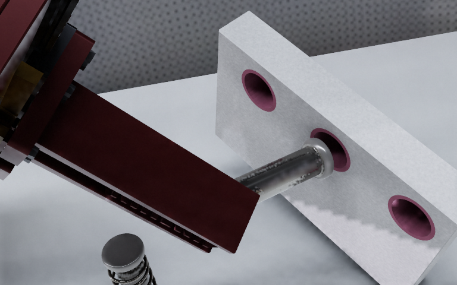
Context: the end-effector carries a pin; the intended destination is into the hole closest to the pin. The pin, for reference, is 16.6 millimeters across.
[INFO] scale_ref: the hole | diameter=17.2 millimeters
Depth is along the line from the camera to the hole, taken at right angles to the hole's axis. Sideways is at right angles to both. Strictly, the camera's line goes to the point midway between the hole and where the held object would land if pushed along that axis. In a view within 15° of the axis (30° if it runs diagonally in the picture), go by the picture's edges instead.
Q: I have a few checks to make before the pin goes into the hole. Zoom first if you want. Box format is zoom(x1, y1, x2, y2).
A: zoom(200, 100, 350, 250)
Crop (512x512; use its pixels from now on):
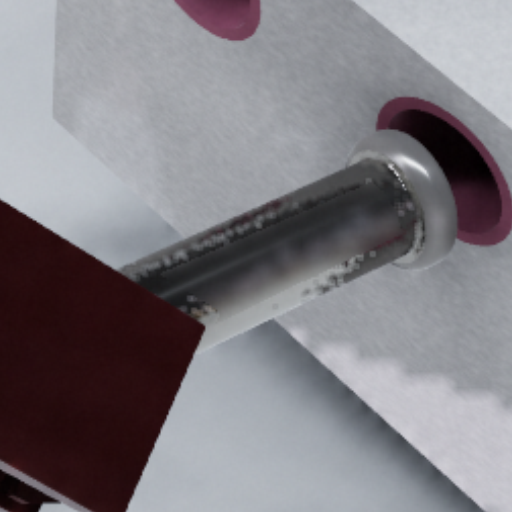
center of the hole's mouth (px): (443,172)
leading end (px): (411,194)
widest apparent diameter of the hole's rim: 150 px
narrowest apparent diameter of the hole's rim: 77 px
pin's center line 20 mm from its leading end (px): (273,258)
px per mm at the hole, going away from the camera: 4.5
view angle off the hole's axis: 59 degrees
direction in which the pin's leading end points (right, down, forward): [0.83, -0.34, 0.45]
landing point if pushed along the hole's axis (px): (441,170)
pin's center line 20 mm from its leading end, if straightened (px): (290,295)
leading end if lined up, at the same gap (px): (414,196)
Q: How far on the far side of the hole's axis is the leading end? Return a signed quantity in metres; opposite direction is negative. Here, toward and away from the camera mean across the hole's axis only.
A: 0.0002
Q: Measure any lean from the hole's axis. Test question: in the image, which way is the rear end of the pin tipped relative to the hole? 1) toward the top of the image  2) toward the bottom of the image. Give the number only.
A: 1
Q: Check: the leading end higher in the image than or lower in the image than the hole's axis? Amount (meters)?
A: 0.0003 m higher
